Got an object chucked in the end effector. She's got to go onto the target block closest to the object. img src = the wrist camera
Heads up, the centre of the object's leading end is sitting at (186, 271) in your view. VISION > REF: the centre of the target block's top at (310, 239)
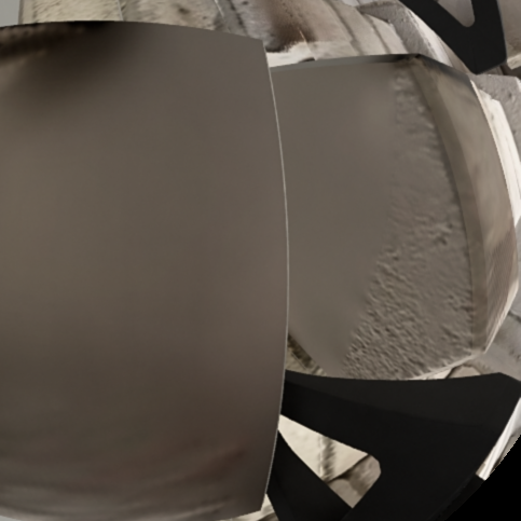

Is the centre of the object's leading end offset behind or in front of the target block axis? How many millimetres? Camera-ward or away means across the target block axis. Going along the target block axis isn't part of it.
behind, 8.4 mm
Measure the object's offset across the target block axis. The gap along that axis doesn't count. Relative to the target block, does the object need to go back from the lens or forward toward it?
Forward toward the lens, 8.4 mm.
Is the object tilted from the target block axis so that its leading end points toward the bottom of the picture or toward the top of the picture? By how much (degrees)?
down, 13.1°
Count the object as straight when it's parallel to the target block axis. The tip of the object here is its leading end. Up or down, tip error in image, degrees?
Down 13.1°
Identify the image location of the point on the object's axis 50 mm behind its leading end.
(88, 270)
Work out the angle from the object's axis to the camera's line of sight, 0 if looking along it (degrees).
78.2°
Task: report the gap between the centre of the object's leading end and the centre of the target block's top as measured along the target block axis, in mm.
73.3 mm
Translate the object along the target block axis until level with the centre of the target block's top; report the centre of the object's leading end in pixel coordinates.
(301, 237)
